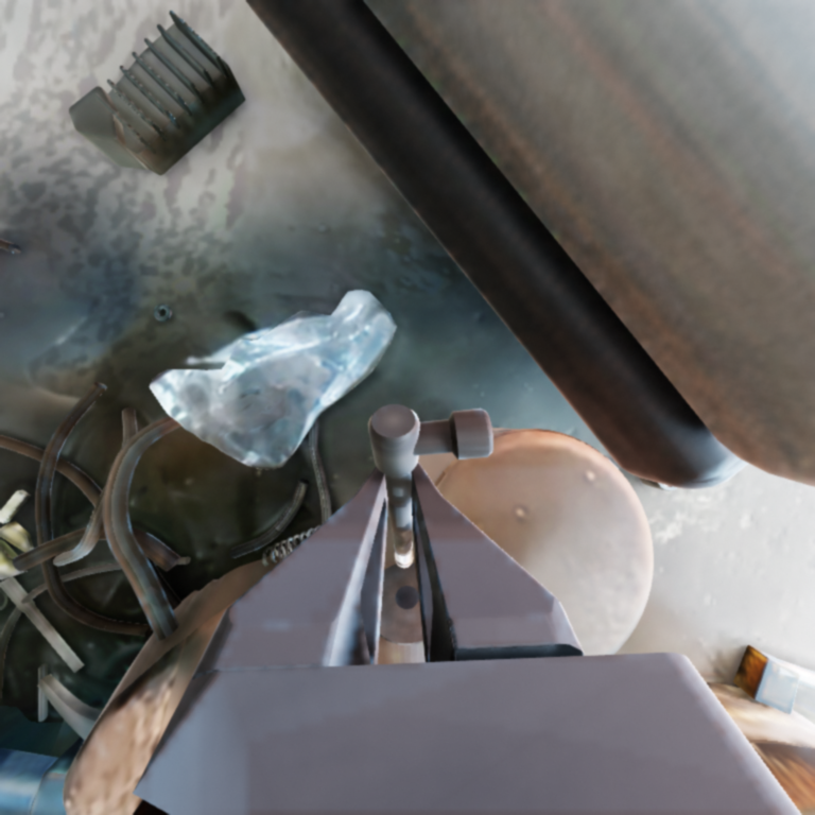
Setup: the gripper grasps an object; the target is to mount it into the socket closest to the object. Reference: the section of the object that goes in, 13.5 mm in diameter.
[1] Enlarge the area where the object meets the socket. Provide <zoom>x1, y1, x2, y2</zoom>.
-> <zoom>290, 460, 460, 630</zoom>
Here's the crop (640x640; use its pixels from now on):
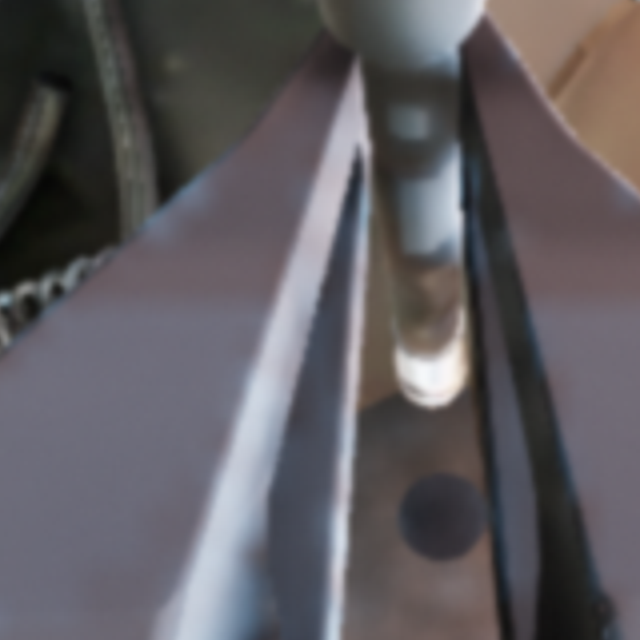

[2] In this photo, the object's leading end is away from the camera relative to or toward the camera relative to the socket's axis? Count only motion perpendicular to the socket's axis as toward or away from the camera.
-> Away

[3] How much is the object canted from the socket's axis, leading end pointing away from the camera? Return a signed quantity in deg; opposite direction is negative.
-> 29

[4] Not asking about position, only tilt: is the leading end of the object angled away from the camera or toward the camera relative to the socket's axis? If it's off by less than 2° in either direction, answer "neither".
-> Away

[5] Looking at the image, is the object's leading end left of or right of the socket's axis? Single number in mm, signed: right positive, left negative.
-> -1
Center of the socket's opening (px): (442, 515)
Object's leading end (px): (431, 369)
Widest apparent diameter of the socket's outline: 90 px
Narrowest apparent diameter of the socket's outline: 87 px
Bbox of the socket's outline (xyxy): [397, 472, 487, 561]
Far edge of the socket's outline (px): (440, 472)
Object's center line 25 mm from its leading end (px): (428, 331)
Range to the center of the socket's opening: 24.0 cm
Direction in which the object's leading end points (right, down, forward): [0.01, 0.69, 0.73]
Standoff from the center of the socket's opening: 29 mm
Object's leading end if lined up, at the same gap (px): (437, 402)
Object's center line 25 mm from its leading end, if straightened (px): (426, 266)
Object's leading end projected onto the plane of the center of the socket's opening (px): (437, 480)
